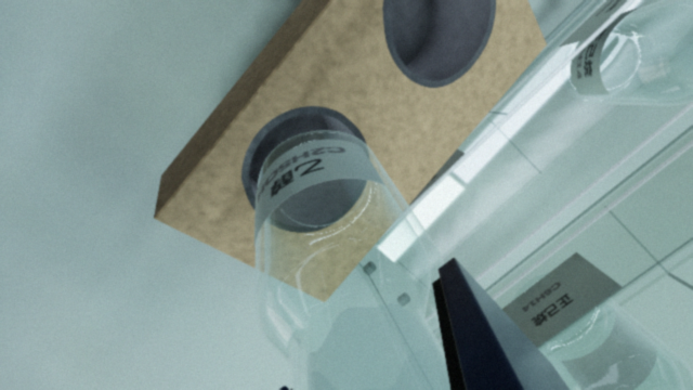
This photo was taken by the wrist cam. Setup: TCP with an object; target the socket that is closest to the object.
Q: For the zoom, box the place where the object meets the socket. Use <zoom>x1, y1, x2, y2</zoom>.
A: <zoom>100, 0, 490, 390</zoom>
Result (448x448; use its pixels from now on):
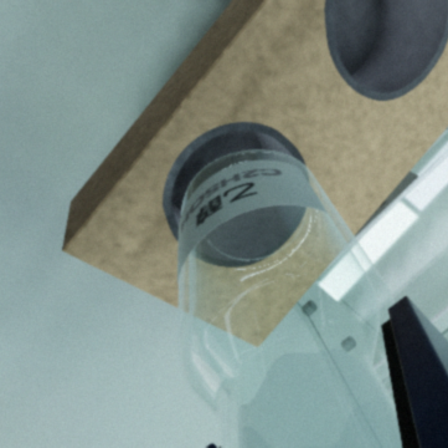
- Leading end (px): (253, 214)
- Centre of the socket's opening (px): (242, 200)
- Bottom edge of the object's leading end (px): (254, 269)
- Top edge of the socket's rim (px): (238, 130)
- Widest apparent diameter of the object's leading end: 141 px
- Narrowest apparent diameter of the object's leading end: 120 px
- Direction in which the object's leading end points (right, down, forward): [-0.21, -0.52, 0.83]
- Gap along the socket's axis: 11 mm
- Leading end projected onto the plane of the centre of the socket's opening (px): (242, 202)
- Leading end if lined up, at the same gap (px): (252, 211)
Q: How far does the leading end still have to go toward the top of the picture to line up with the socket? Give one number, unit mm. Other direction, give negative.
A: 1
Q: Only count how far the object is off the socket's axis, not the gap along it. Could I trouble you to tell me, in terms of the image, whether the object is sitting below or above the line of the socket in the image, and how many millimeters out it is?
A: Below, 1 mm
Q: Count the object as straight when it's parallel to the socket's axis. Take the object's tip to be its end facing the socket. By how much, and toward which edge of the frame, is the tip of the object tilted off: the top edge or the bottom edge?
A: 6.9° toward the top edge
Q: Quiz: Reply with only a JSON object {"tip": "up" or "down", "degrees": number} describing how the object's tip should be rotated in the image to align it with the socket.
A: {"tip": "down", "degrees": 6.9}
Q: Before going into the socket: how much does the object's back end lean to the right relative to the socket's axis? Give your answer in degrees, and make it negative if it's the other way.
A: -10.7
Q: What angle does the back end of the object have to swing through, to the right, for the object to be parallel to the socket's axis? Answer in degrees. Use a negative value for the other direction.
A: 10.7
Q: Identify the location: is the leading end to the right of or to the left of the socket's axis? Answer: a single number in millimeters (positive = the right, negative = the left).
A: 0
